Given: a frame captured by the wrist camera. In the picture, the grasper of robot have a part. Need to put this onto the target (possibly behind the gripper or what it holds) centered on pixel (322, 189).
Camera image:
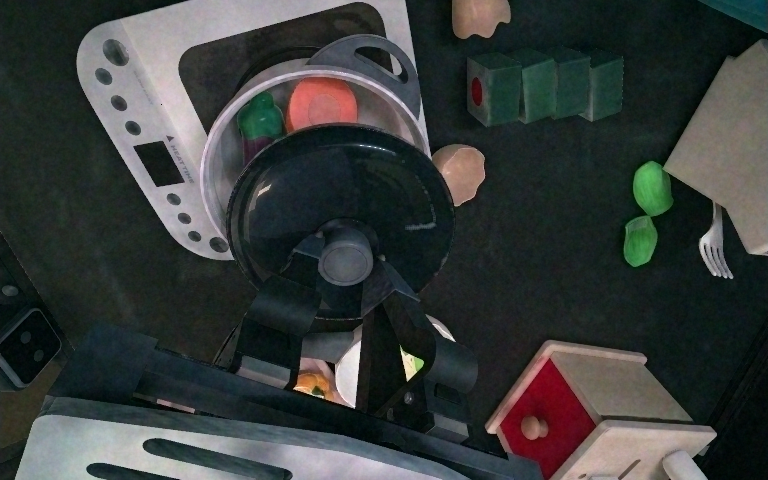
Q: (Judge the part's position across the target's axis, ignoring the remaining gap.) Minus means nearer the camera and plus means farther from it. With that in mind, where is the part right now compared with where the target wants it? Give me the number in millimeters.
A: +20.7 mm
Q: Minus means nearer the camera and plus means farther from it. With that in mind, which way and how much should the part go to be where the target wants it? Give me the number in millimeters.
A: -20.7 mm
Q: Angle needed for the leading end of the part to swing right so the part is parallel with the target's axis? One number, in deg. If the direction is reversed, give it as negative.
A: -6.8
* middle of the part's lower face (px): [343, 229]
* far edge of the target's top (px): [344, 276]
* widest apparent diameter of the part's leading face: 225 px
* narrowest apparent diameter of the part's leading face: 190 px
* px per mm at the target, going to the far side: 1.8
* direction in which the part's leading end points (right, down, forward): [-0.09, -0.56, 0.83]
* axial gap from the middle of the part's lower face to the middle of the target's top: 9.6 mm
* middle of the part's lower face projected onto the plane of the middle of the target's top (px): [341, 220]
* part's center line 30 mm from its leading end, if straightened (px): [352, 263]
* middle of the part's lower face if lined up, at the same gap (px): [324, 197]
